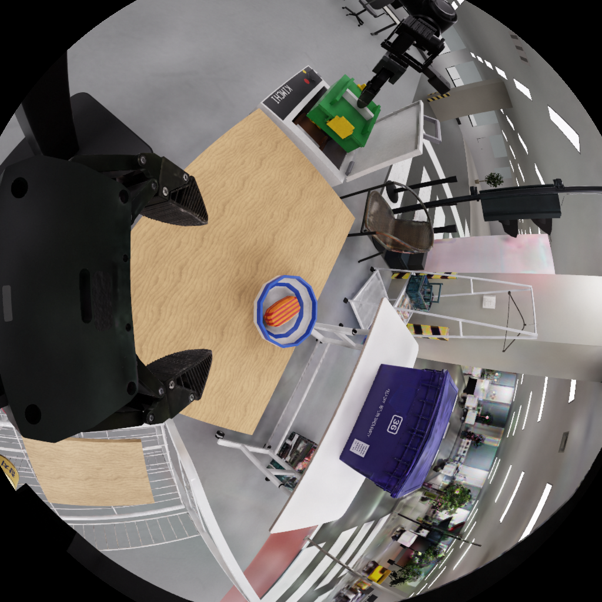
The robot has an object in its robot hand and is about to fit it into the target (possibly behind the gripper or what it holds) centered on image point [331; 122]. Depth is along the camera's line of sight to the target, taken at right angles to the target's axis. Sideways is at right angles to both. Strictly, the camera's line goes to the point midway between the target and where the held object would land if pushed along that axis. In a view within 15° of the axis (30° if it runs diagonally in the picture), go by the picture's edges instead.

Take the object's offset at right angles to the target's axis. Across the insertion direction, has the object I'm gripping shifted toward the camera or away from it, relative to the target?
It has shifted away from the camera.

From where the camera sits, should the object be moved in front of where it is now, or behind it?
in front

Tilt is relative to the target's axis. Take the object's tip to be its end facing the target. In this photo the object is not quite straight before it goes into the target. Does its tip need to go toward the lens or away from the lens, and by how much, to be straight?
Toward the lens, 7°

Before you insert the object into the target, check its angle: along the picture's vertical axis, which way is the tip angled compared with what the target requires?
Down

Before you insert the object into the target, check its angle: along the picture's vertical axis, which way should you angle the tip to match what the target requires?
Up
